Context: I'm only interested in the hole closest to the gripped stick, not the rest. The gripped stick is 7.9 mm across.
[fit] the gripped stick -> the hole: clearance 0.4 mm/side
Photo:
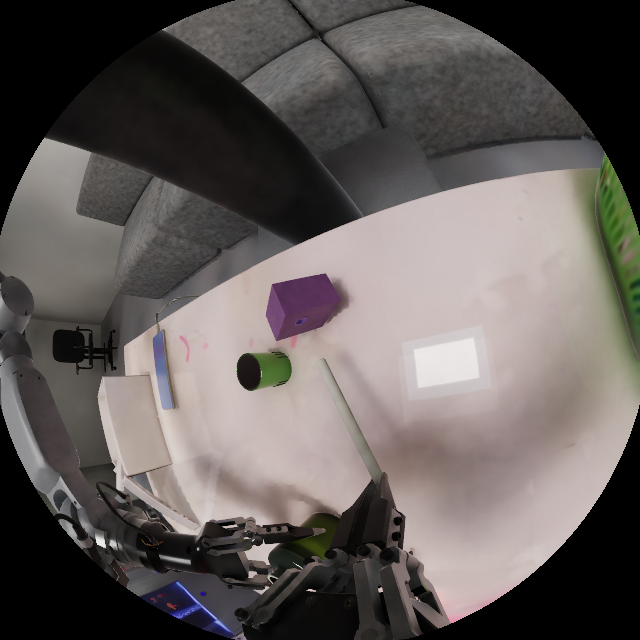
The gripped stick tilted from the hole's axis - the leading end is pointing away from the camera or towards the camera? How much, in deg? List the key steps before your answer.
If it were straight, the gripped stick would be seen about 81° from end-on
It's seen about 70° from end-on
Its tail end leans 81 - 70 = 11° towards the camera, so its leading end points away from the camera
Answer: Away, 11 deg
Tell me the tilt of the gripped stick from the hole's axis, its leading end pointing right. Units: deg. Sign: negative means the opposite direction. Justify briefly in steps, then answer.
Leading end at (320, 360)
50 mm back along its center line: (350, 421)
If it were straight, that would be at (349, 421)
The difference has a component of 0.0 px right
At about 1.43 px/mm, that's 0.0 / 1.43 = 0.0 mm
Its tail end leans asin(0.0 / 50) = 0° that way
Answer: 0
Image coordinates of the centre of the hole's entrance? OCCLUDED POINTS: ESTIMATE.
(300, 321)
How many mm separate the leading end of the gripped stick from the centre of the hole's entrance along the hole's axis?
34.2 mm
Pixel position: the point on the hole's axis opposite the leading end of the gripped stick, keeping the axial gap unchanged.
(319, 361)
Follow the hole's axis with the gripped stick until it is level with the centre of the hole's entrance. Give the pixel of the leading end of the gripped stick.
(301, 321)
